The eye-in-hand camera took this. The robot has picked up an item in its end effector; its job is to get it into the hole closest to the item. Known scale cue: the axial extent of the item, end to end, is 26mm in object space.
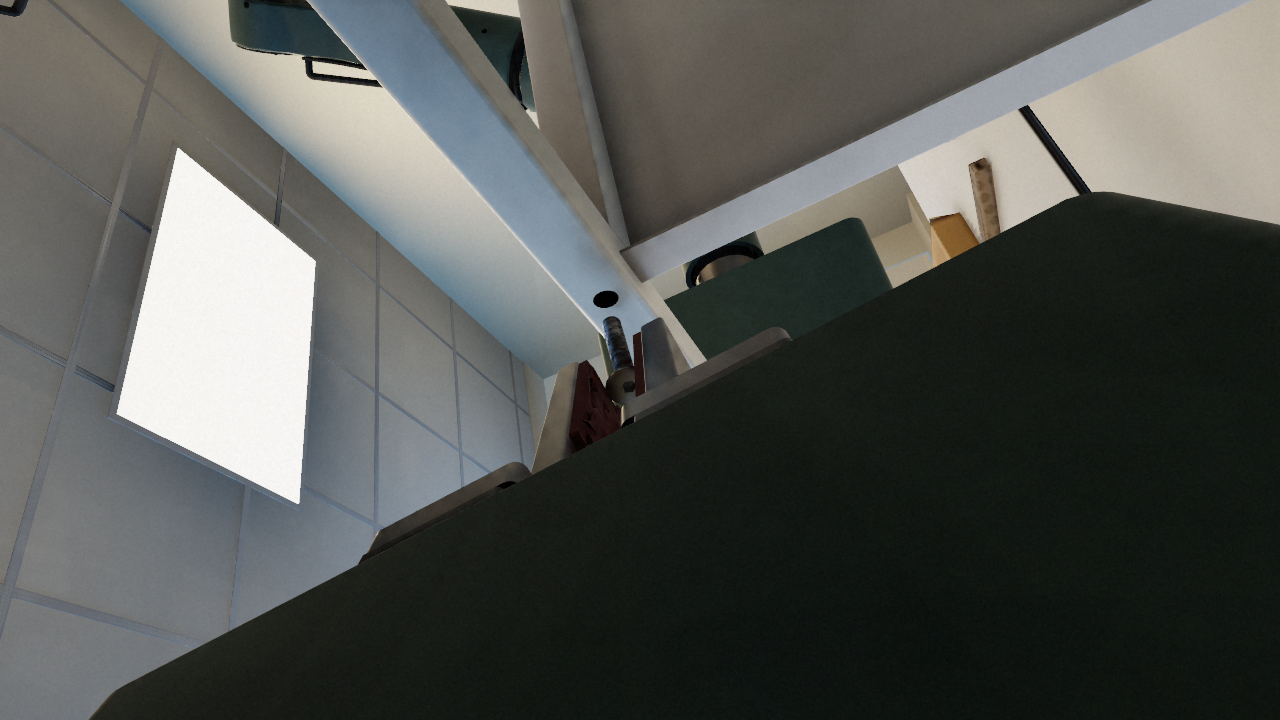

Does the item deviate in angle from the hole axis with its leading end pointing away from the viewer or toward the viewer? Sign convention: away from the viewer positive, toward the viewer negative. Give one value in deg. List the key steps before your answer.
If it were straight, the item would be seen about 50° from end-on
It's seen about 35° from end-on
Its tail end leans 50 - 35 = 15° toward the viewer, so its leading end points away from the viewer
Answer: 15

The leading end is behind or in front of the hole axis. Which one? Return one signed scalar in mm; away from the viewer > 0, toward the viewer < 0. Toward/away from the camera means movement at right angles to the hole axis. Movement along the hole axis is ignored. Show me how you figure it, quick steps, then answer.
Leading end at (610, 322), hole at (605, 299)
Gap along the axis ≈ 4.5 mm
Pushed straight in, it lands at (608, 309)
Its miss has a component of 10.3 px away from the viewer
Scale that way ≈ 2.67 px/mm
Offset = 10.3 / 2.67 = 3.9 mm
Answer: 3.9

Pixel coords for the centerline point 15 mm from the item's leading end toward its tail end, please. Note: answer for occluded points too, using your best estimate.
(620, 358)

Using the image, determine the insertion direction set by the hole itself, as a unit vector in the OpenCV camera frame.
[-0.18, -0.78, 0.60]

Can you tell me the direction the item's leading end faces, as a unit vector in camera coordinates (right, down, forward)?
[-0.18, -0.59, 0.79]
